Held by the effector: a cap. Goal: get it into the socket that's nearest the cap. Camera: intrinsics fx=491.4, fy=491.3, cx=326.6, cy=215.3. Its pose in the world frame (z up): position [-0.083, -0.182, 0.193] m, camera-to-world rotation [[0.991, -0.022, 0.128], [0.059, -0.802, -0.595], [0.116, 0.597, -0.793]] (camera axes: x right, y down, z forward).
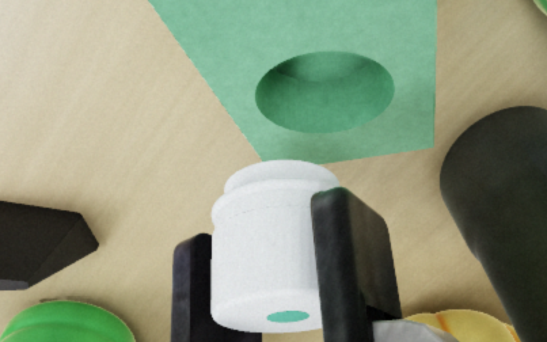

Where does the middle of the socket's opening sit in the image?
[325, 97]

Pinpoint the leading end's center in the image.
[282, 190]

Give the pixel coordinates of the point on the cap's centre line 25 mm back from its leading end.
[287, 298]

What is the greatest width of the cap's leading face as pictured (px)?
115 px

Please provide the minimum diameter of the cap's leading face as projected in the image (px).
56 px

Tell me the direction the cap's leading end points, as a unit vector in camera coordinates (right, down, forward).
[-0.08, -0.90, 0.44]

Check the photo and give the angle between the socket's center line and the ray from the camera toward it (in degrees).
56 deg

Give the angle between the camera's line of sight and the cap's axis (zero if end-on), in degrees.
61 deg

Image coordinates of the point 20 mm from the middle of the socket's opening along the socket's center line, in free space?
[330, 171]

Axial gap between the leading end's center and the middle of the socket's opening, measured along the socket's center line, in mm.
24.2 mm

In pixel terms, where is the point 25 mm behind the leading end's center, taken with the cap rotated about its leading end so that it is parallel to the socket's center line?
[286, 301]

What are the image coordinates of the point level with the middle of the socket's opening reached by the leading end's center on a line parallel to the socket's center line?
[279, 98]

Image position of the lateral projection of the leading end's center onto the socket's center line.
[332, 188]

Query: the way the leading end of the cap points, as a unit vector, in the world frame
[0.00, 0.45, -0.89]

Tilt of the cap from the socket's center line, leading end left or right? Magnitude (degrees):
left, 1 deg

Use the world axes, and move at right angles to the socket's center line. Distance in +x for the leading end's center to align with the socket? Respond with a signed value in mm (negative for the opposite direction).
11.1

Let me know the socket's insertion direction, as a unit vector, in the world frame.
[0.00, 0.53, -0.85]

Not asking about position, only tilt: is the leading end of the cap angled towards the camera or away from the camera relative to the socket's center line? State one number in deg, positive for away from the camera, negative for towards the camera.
5

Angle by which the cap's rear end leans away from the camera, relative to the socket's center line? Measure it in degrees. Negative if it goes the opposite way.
-5

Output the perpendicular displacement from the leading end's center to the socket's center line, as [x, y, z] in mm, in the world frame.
[11.1, 0.5, 0.3]

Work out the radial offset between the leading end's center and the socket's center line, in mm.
11.1 mm
